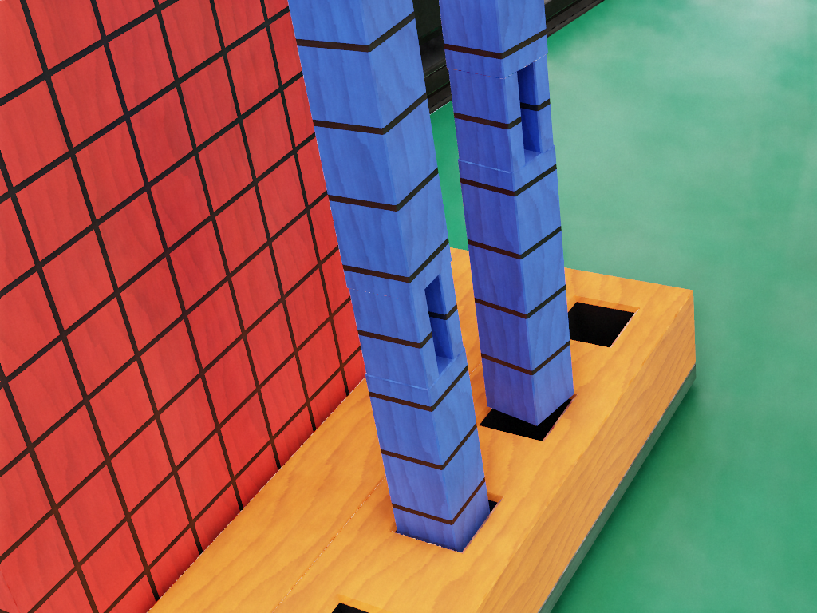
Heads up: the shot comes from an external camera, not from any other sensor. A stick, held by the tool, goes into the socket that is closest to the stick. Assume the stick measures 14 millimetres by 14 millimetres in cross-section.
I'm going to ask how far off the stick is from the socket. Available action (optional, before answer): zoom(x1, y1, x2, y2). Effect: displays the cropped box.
zoom(390, 170, 690, 470)
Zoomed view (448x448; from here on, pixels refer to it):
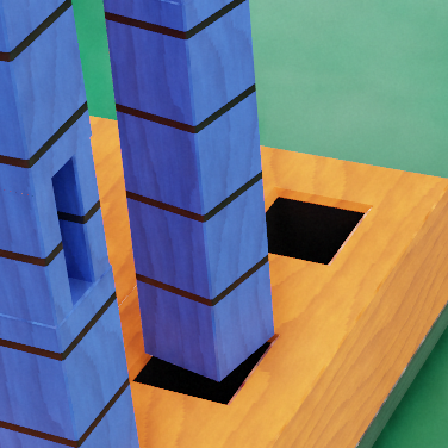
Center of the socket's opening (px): (201, 356)
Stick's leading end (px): (209, 344)
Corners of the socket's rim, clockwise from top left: (177, 313), (275, 335), (227, 402), (127, 377)
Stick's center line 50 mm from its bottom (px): (180, 44)
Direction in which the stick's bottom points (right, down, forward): [0.13, 0.85, 0.51]
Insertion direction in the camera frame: [0.15, 0.83, 0.54]
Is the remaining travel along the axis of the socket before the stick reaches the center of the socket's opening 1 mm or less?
Yes
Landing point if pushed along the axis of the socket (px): (210, 349)
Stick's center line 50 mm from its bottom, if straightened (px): (174, 51)
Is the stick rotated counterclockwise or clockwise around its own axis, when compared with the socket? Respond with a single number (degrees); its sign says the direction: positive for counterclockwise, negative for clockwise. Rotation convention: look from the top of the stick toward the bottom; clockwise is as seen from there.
-10
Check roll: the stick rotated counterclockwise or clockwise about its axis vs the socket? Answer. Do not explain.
Clockwise
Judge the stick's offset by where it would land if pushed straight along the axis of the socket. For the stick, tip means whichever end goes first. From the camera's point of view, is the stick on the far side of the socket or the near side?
The far side
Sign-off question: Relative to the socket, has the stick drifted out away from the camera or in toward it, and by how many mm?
Out away from the camera, 1.6 mm
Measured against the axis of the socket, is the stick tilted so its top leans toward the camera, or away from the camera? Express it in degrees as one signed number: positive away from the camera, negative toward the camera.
2
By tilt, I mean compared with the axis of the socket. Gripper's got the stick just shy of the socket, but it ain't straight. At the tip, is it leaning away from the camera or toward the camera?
Toward
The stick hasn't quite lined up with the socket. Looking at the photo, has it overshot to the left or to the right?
It has overshot to the right.
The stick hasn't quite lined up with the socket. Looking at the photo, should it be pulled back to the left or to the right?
It should be pulled back to the left.
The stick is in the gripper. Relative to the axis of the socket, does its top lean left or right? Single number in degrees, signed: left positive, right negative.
-1
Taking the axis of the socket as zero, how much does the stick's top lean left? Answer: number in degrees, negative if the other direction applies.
-1
